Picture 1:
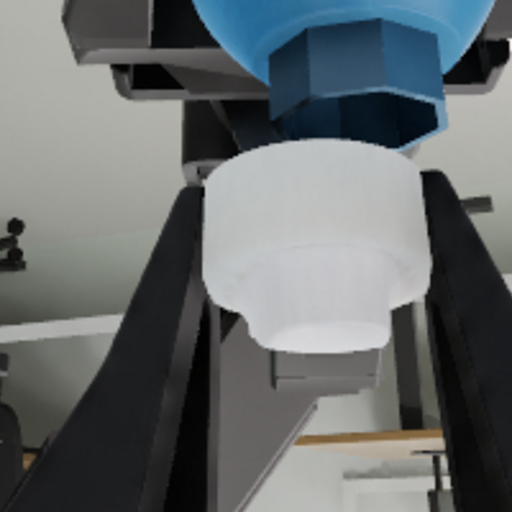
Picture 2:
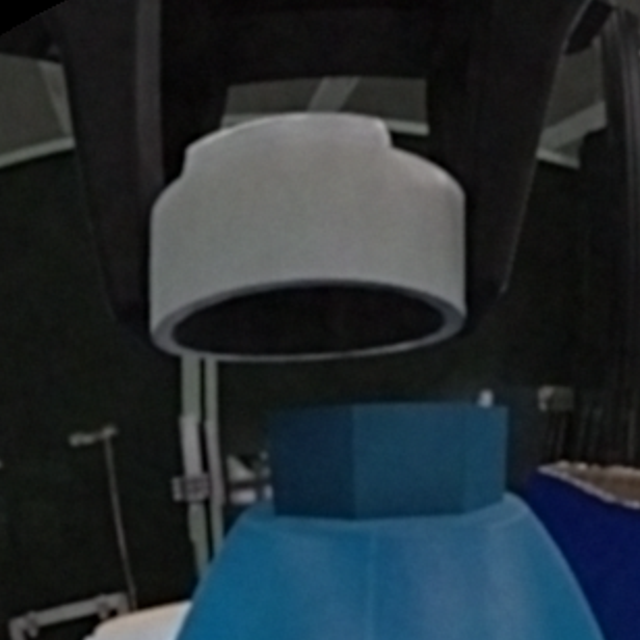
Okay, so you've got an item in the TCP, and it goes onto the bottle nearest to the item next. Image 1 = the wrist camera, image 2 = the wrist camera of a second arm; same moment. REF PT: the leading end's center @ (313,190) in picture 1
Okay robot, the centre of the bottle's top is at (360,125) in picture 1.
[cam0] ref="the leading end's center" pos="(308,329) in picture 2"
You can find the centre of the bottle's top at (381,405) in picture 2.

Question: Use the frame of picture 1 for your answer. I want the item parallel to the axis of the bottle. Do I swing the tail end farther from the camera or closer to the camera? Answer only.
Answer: farther
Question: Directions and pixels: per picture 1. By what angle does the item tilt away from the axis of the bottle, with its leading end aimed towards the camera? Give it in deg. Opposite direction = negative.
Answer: -6
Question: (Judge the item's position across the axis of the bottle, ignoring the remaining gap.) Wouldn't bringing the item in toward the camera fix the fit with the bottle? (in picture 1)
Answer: Yes
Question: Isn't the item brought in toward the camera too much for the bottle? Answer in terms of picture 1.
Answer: No
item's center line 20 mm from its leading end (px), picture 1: (320,328)
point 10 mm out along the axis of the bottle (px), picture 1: (365,190)
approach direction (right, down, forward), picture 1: [-0.03, -0.90, 0.43]
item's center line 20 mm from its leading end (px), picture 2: (309,171)
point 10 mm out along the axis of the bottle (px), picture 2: (380,319)
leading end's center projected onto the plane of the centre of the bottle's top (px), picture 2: (310,408)
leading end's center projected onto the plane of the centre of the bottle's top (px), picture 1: (310,134)
